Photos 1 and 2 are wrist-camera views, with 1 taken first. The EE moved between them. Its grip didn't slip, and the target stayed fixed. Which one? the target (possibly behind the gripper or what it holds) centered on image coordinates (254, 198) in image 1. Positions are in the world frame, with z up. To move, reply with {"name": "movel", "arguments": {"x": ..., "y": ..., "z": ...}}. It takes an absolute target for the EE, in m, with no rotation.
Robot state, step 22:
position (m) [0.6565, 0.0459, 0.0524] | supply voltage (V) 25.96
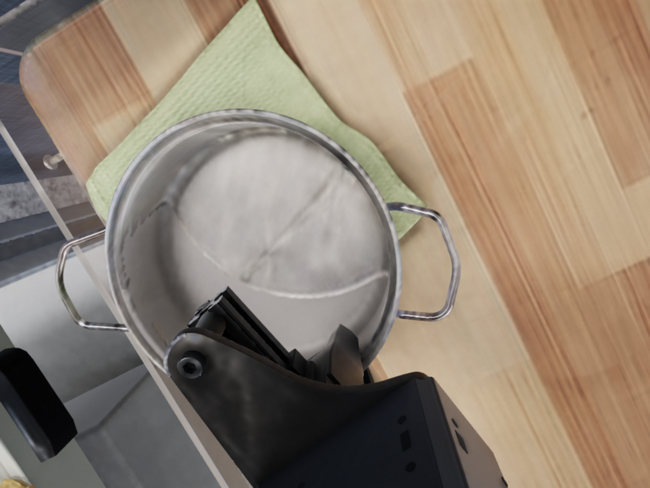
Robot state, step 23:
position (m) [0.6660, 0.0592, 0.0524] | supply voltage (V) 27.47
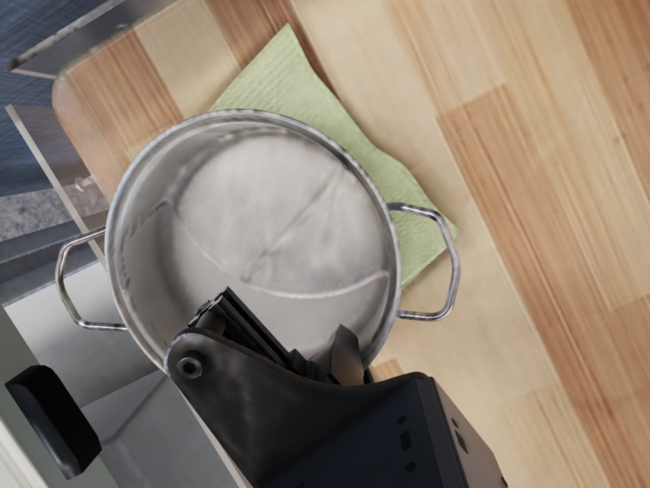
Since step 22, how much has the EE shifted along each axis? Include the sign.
[0.0095, 0.0133, 0.0000]
